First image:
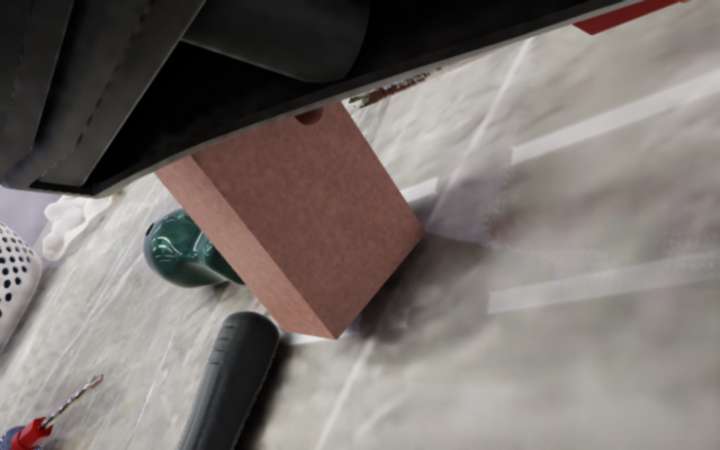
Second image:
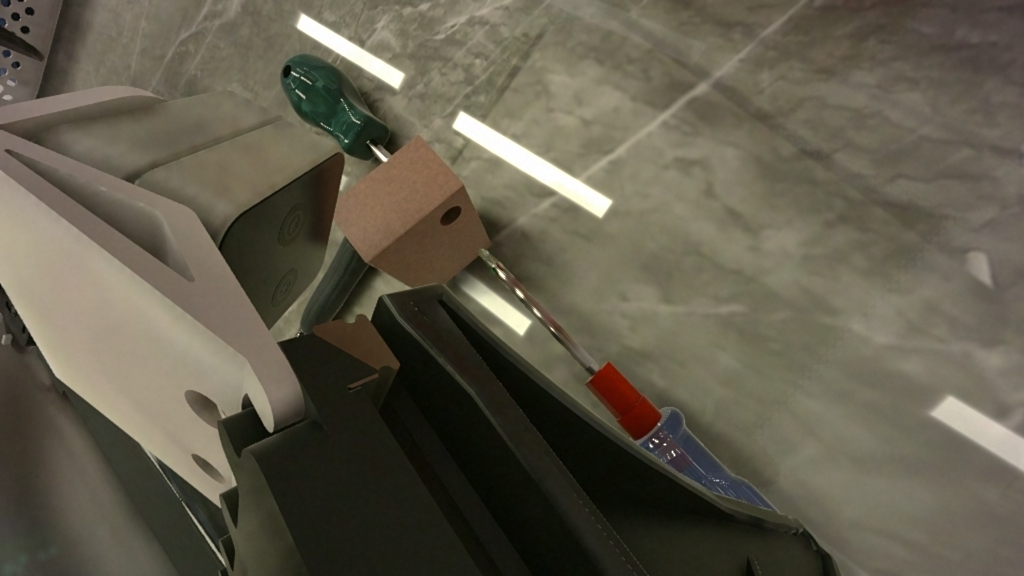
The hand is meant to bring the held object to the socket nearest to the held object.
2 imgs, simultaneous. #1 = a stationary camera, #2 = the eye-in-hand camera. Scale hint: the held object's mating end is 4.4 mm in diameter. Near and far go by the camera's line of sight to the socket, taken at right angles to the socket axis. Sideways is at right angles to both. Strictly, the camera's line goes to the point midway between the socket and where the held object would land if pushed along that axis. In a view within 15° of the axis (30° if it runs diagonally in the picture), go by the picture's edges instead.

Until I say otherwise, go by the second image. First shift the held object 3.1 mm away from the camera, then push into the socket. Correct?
Not yet. That move goes the wrong way. Tilt the held object's tail end 2.2° left and 2.1° away from the camera, pivoting on its leading end. Move the held object 3.1 mm toward the camera. Then slide it straight in.

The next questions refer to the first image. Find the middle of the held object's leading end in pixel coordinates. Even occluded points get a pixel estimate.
[350, 103]

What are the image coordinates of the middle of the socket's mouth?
[306, 105]

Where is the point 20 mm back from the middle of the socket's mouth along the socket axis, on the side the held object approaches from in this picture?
[354, 87]

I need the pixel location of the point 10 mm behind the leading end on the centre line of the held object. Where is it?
[377, 91]

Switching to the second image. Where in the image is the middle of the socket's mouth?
[450, 216]

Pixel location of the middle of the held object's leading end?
[478, 248]

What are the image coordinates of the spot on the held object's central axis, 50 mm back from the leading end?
[574, 349]

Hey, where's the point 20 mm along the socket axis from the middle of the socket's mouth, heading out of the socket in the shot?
[484, 254]

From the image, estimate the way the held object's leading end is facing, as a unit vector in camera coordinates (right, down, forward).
[-0.66, -0.70, 0.27]

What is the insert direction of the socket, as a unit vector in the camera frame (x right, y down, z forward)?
[-0.64, -0.73, 0.23]

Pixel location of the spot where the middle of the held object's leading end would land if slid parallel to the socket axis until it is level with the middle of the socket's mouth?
[453, 219]

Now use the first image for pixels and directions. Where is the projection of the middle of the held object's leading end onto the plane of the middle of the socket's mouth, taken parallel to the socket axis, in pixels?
[314, 116]
